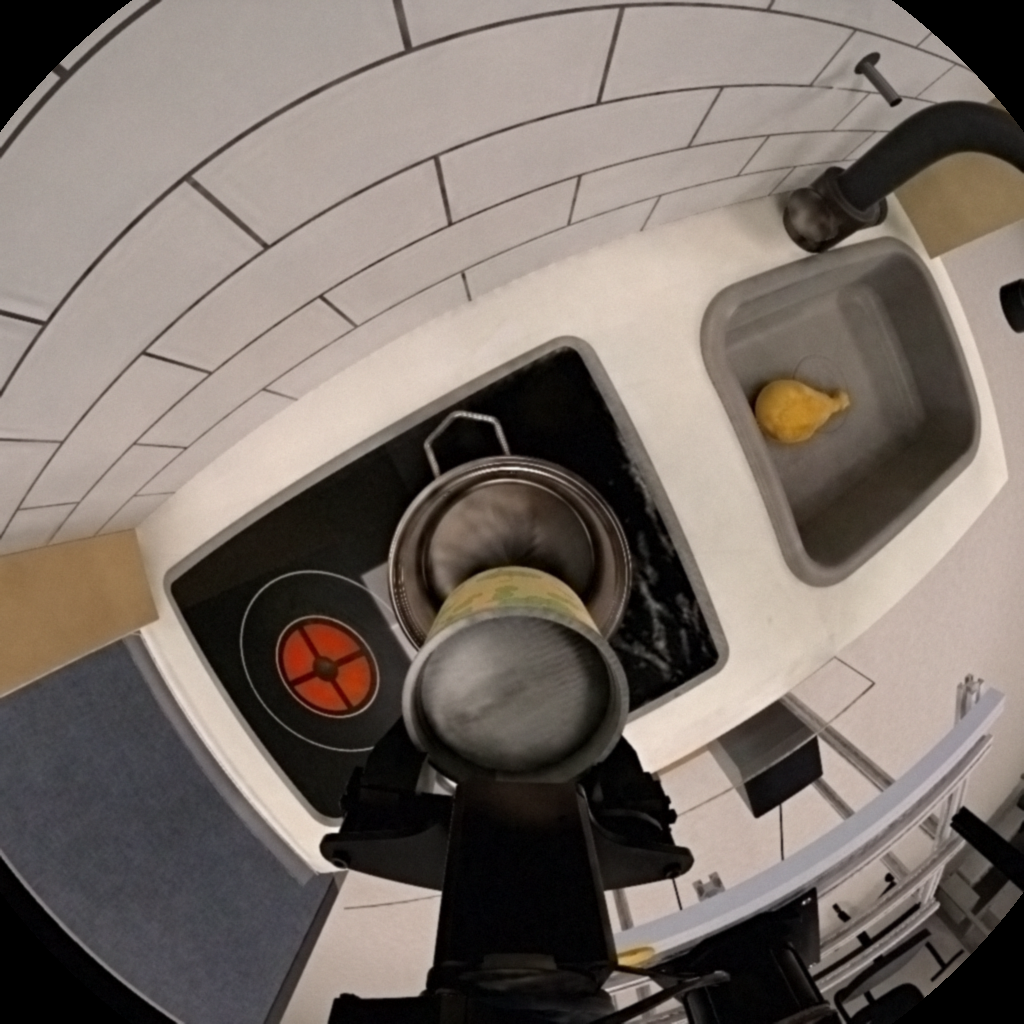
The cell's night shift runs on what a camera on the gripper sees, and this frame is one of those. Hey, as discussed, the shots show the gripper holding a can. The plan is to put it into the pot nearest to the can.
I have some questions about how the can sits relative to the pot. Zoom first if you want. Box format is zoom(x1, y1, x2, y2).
zoom(280, 440, 780, 940)
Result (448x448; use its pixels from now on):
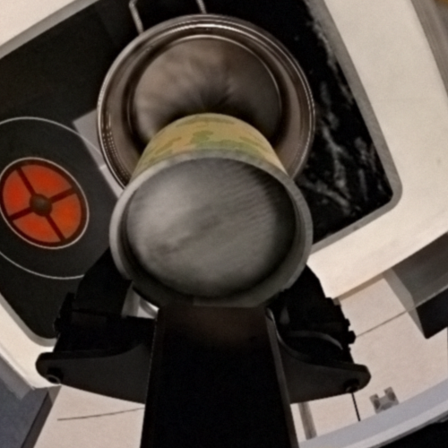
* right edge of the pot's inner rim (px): [309, 124]
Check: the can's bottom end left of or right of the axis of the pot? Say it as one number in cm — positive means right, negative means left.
0.09
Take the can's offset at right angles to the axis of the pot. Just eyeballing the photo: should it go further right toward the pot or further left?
It should go further left.
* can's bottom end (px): [208, 183]
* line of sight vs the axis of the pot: 15 degrees
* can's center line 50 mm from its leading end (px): [211, 238]
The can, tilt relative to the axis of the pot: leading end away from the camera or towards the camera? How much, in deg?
away, 1 degree
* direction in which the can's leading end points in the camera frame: [-0.01, -0.09, 1.00]
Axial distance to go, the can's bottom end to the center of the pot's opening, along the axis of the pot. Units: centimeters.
Can't tell exactly from nearly end-on: about 0.00 to 1.40 cm. A side view would settle it.
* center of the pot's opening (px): [206, 127]
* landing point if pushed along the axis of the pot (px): [208, 180]
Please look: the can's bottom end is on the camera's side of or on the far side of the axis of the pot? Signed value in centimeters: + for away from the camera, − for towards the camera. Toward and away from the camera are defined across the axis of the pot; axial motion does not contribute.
2.53
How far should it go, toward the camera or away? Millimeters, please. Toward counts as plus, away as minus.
+25.3 mm
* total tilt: 1 degree
